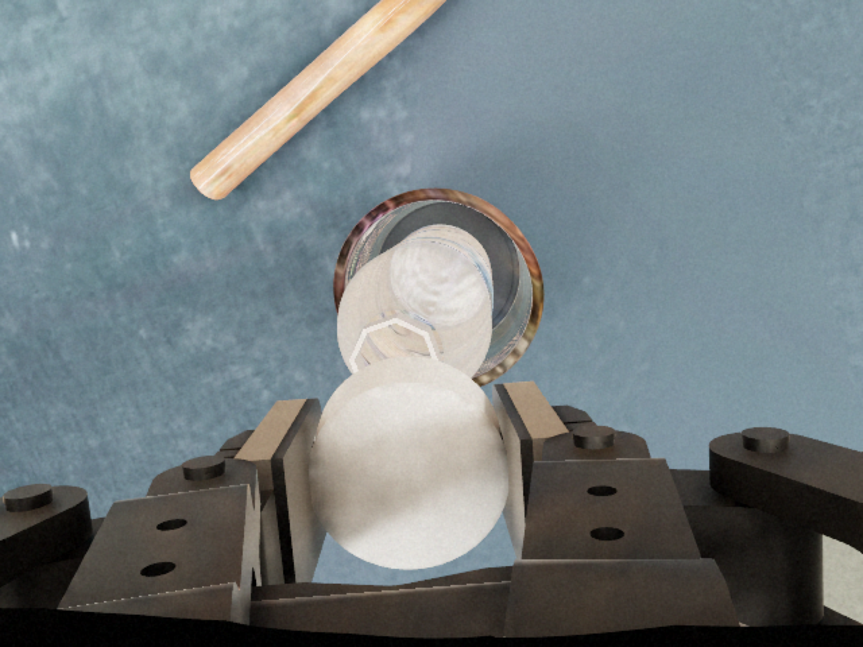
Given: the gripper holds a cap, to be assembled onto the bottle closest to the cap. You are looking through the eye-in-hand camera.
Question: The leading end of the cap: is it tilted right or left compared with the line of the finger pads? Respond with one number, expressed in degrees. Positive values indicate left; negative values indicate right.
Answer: 0
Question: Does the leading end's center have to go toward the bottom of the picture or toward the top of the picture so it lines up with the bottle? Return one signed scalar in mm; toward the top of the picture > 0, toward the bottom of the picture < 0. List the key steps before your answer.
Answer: Leading end at (409, 444), bottle at (394, 362)
Gap along the axis ≈ 95.1 mm
Pushed straight on, it lands at (441, 341)
Its miss has a component of 21.6 px toward the top of the picture
Scale that way ≈ 3.56 px/mm
Offset = 21.6 / 3.56 = 6.1 mm
Answer: -6.1
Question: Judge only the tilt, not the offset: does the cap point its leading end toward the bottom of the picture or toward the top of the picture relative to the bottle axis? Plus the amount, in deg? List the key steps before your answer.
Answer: Leading end at (409, 444)
10 mm back along its center line: (408, 470)
If it were straight, that would be at (403, 464)
The difference has a component of 5.9 px toward the bottom of the picture
At about 6.27 px/mm, that's 5.9 / 6.27 = 0.9 mm
Its rear end leans asin(0.9 / 10) = 5° that way, so its leading end points toward the top of the picture
Answer: up, 5°
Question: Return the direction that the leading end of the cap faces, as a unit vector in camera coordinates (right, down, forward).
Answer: [-0.02, -0.25, 0.97]
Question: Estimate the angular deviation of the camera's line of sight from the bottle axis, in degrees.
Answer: 13°
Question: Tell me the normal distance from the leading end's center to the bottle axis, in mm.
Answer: 14.5 mm
